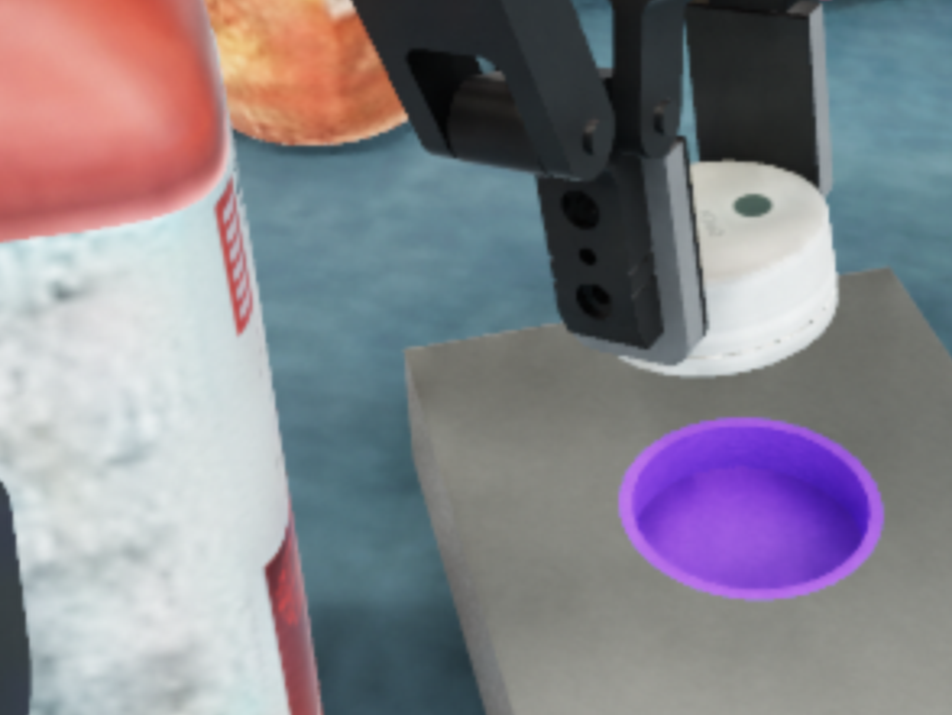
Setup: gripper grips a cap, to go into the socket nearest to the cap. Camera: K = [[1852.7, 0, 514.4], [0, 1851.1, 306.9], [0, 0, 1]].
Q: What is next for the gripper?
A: Swing the cap's back end 8 degrees right and 5 degrees closer to the camera, pivoting on its bottom. Move the cap 7.8 mm right and 1.3 mm closer to the camera. Then slide it straight in.
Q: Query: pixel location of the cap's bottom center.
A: (715, 308)
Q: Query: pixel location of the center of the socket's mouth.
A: (750, 503)
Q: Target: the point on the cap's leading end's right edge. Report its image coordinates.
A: (837, 299)
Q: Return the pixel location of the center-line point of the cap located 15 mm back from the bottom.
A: (705, 231)
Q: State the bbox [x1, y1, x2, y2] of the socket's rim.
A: [631, 425, 869, 589]
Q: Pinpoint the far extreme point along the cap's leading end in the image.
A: (721, 246)
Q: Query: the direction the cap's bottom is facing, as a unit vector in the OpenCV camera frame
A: [0.16, 0.84, 0.52]
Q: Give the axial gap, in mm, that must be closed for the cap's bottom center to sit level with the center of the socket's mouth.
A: 43.0 mm
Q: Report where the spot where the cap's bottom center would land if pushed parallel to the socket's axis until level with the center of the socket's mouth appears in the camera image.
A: (707, 495)
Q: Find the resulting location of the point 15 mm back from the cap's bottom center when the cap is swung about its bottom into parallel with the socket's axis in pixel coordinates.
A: (718, 235)
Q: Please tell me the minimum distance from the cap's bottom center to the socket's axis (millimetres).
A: 7.9 mm
